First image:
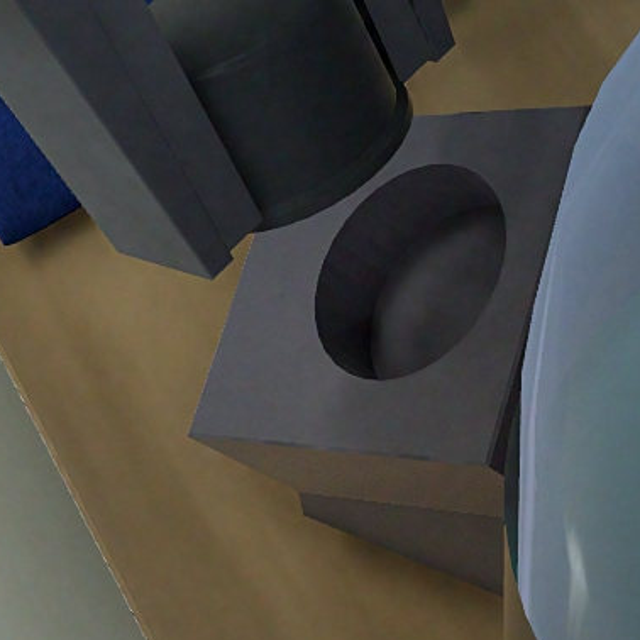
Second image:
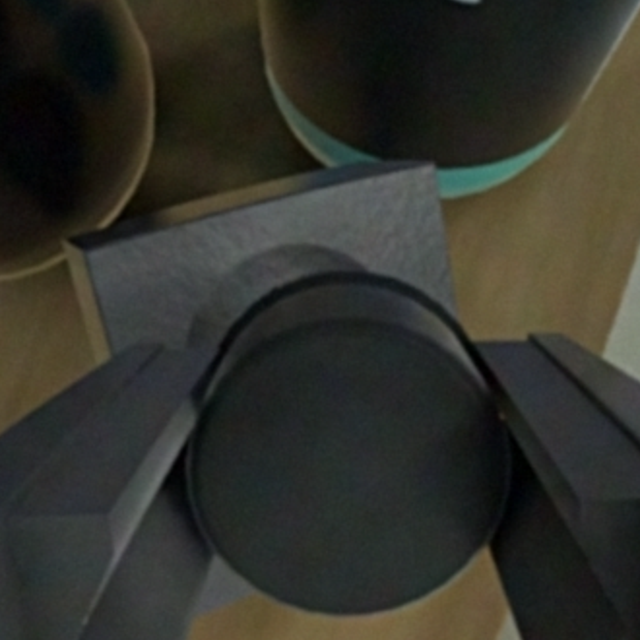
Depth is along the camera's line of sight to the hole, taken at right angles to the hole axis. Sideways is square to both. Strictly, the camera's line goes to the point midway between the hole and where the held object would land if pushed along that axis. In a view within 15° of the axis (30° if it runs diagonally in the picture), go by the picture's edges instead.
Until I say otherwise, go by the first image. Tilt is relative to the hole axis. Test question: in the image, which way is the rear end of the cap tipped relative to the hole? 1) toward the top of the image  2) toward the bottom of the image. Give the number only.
1
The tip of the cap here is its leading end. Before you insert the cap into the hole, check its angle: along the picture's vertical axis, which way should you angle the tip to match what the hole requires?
Up
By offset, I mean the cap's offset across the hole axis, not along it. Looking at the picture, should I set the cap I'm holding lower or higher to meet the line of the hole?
lower
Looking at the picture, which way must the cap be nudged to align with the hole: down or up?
Down
